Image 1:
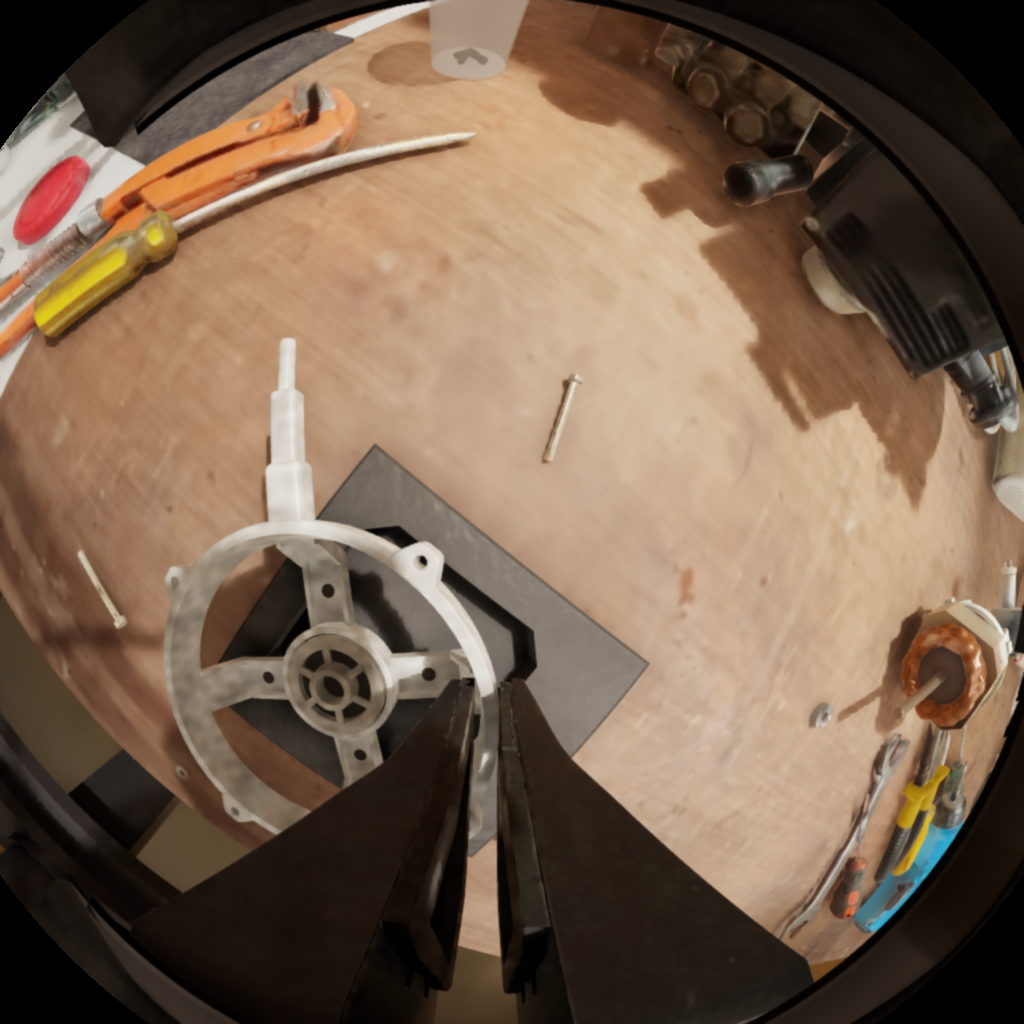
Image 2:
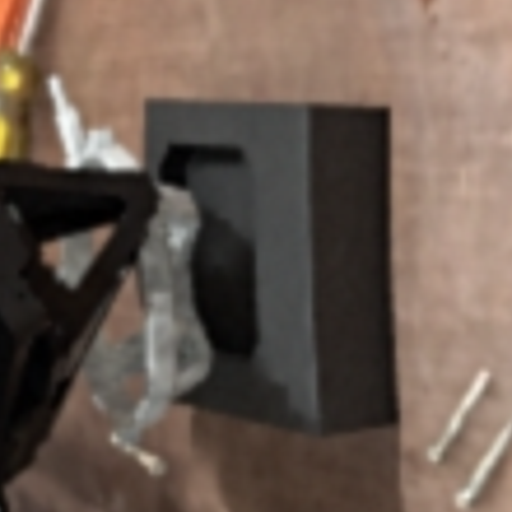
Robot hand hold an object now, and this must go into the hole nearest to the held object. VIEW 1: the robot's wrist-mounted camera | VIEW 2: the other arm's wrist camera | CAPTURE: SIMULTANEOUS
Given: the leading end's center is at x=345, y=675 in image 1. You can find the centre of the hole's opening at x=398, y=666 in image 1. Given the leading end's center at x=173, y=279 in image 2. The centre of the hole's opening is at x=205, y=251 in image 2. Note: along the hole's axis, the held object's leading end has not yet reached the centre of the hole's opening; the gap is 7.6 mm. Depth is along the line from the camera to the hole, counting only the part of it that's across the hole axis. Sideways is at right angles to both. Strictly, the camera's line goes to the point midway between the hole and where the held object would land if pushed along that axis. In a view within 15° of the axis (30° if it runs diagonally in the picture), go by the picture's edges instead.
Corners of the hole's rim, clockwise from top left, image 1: x=376, y=507, x=554, y=645, x=424, y=793, x=254, y=674
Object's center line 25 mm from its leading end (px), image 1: x=311, y=708
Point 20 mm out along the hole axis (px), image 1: x=392, y=692
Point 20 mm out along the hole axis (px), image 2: x=160, y=254
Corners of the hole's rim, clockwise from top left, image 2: x=158, y=141, x=254, y=147, x=261, y=368, x=164, y=348
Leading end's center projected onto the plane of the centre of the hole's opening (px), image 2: x=190, y=278
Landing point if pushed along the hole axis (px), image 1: x=350, y=666
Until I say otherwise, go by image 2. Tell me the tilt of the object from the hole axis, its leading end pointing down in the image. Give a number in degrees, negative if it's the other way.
-3.2
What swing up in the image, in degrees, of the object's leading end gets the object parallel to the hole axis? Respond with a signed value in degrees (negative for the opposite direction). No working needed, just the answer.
-3.2
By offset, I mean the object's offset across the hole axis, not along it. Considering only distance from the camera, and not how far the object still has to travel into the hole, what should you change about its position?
Move it closer to the camera
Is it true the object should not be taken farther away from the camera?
Yes
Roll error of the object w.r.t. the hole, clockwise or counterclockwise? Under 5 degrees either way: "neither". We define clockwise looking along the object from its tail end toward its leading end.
neither
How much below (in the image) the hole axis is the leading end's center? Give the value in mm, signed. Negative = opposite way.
8.3
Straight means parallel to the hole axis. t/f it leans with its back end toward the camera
false
